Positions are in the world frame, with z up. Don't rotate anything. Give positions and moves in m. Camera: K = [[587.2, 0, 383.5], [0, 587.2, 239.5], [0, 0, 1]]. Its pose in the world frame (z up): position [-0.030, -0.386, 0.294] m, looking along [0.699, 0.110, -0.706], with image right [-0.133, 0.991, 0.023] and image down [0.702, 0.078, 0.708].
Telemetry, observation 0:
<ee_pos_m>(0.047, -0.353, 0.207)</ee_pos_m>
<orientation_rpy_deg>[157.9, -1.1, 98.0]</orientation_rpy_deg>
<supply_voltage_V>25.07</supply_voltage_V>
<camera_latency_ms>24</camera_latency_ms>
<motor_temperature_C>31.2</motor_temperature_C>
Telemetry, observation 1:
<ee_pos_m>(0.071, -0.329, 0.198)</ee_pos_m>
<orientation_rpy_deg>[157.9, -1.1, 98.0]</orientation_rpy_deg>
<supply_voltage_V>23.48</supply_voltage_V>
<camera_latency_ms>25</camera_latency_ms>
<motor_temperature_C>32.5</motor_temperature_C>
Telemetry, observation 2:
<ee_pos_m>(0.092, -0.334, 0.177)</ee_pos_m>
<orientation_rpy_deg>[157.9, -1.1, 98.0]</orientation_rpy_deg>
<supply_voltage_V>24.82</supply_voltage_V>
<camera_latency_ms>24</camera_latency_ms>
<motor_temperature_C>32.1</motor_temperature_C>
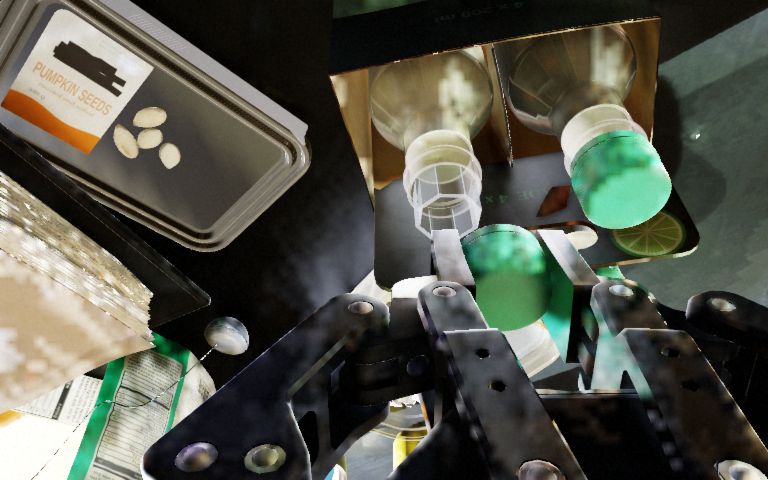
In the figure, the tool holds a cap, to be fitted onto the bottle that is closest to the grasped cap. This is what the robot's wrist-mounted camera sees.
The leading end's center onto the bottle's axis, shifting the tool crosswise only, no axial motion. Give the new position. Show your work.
Now at (0.092, -0.334, 0.177)
Move by (0.001, -0.012, 0.000)
x: 0.092 + 0.001 = 0.093
y: -0.334 - 0.012 = -0.346
z: 0.177 + 0.000 = 0.177
So: (0.093, -0.346, 0.177)

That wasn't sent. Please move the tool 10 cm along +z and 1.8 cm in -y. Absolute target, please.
(0.092, -0.352, 0.277)
